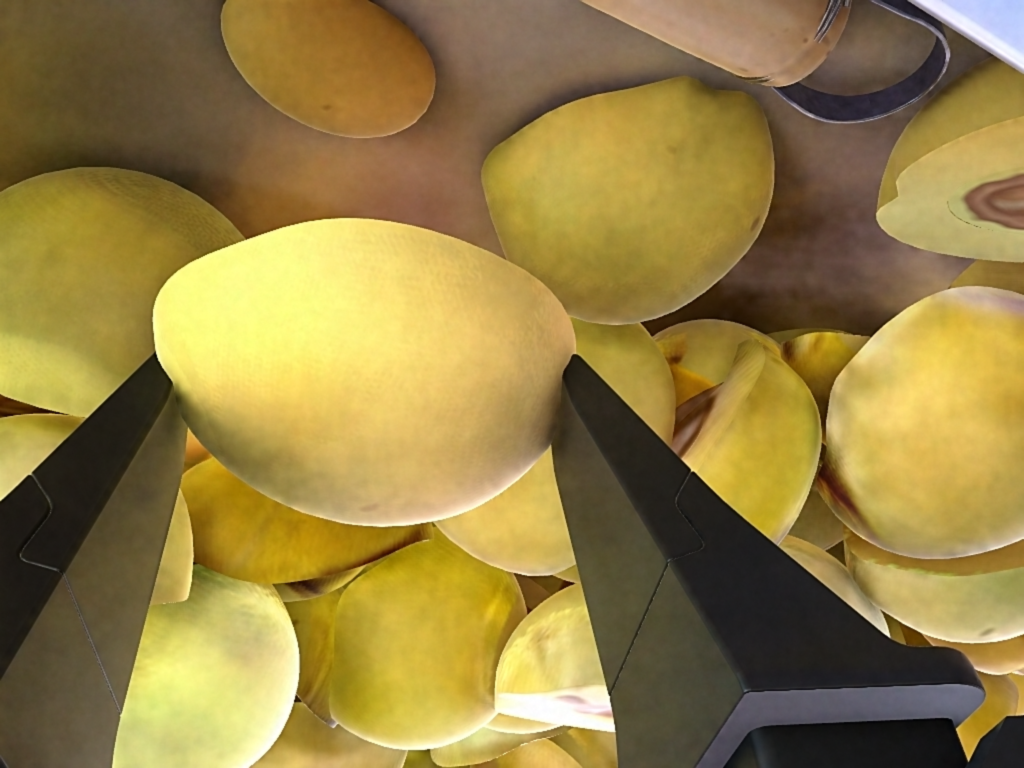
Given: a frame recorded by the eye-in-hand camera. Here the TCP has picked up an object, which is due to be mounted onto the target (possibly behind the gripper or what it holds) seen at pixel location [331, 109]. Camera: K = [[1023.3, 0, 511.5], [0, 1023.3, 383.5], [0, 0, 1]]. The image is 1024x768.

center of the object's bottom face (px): (375, 345)
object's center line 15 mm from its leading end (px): (378, 426)
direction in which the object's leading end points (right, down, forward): [-0.09, -0.86, 0.50]
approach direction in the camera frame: [-0.08, -0.90, 0.43]
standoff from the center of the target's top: 43 mm
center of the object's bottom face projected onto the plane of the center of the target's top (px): (369, 135)
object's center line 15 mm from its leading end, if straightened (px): (377, 429)

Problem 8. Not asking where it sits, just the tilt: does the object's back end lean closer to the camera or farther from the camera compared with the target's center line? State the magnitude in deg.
5° closer

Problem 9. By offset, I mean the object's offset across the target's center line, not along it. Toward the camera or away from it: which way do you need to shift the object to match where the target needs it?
Toward

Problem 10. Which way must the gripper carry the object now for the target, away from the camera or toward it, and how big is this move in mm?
Toward the camera, 7 mm.
